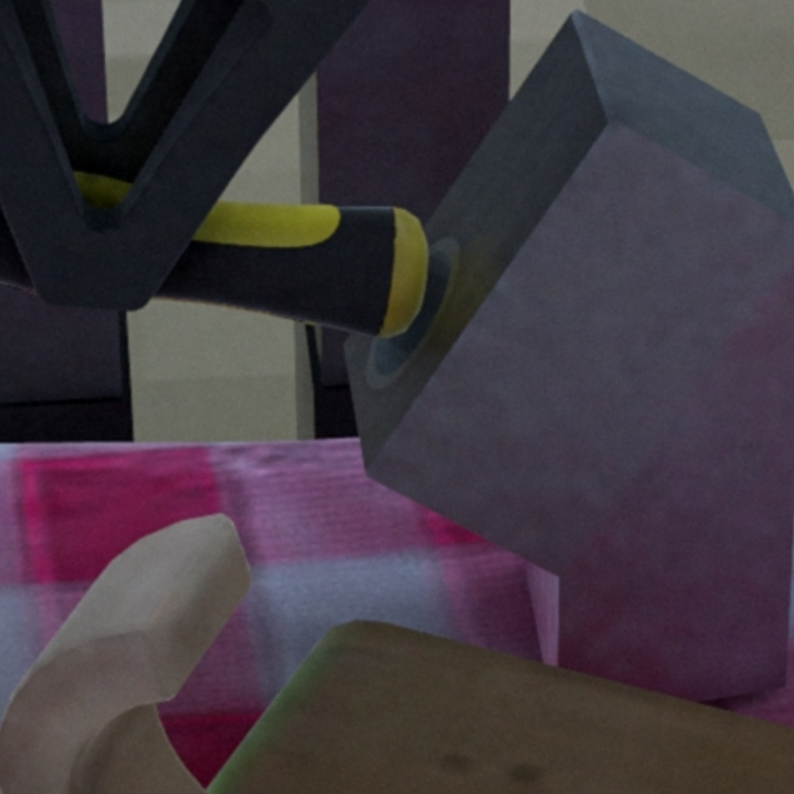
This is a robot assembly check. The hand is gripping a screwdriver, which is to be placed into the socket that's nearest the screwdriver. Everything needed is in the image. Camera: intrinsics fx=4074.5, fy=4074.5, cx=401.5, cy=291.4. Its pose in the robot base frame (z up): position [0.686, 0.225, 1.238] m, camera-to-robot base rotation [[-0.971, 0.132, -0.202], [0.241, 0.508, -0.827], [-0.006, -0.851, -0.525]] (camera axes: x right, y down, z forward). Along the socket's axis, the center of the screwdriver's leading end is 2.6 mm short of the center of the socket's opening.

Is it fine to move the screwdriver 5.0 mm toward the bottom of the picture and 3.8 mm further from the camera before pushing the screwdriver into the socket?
No. Tilt the screwdriver's rear end 22° toward the top of the picture and 8° nearer to the camera, pivoting on its leading end. Then make that move, and guide it straight in.
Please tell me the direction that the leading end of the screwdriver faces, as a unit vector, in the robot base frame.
[-0.97, 0.17, -0.18]
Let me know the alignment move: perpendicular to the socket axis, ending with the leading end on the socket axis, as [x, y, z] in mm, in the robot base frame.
[3.1, -1.8, -5.2]
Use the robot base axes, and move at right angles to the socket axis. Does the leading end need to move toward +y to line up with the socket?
no
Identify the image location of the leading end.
[420, 276]
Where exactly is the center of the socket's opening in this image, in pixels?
[412, 312]
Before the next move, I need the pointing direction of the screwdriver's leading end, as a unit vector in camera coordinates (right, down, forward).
[0.98, 0.11, 0.15]
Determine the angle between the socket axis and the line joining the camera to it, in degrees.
72
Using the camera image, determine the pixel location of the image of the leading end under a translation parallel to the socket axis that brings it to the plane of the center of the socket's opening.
[436, 285]
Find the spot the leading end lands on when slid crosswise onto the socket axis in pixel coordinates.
[396, 304]
